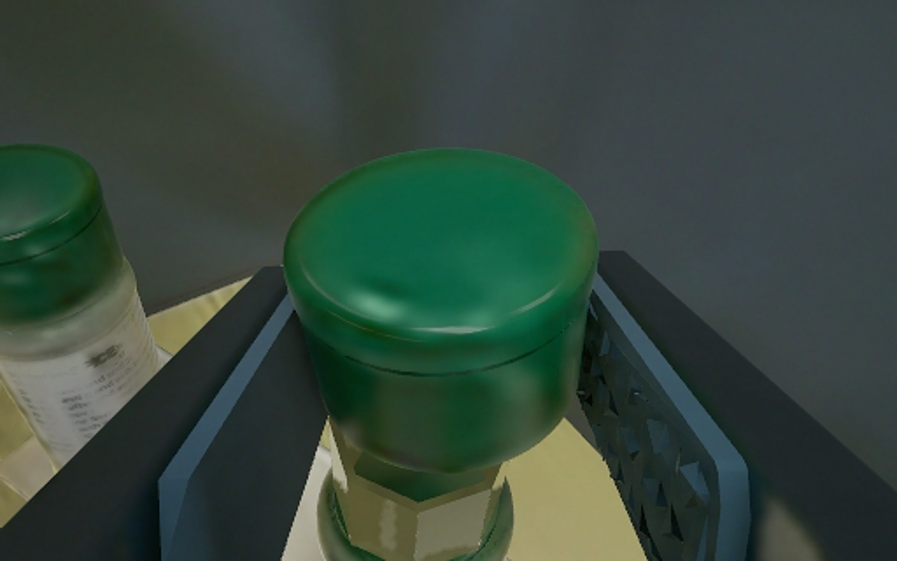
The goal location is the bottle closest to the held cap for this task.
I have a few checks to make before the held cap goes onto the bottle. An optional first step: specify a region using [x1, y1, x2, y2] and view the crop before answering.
[280, 101, 740, 561]
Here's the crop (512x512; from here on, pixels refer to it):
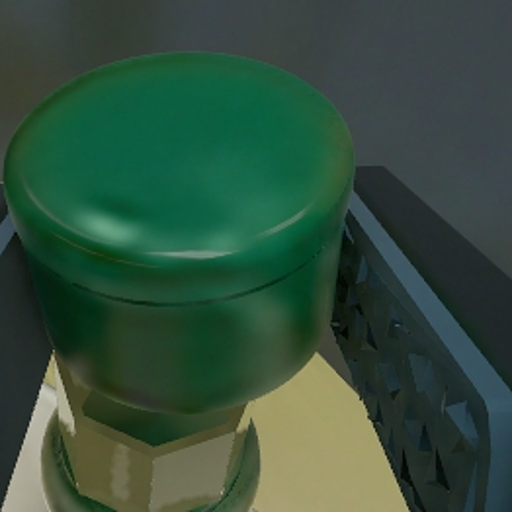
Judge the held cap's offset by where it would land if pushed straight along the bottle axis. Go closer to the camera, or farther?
Farther.
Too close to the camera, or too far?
Too close.
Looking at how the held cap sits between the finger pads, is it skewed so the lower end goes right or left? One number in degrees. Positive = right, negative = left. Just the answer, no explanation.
+1
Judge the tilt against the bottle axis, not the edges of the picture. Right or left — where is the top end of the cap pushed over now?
It is pushed over to the left.
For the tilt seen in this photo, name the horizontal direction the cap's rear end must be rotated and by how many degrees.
Right, 7°
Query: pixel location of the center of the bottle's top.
(158, 358)
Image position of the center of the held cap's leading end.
(187, 290)
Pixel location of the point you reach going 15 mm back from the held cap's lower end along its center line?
(181, 196)
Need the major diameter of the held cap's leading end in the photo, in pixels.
289
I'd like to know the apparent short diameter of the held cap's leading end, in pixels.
219
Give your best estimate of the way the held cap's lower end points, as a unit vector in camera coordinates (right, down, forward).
[0.05, 0.75, 0.66]
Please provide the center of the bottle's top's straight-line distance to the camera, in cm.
10.4 cm
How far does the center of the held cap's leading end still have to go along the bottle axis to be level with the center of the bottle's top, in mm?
17 mm
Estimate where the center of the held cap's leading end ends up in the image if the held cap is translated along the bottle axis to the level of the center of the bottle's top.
(179, 370)
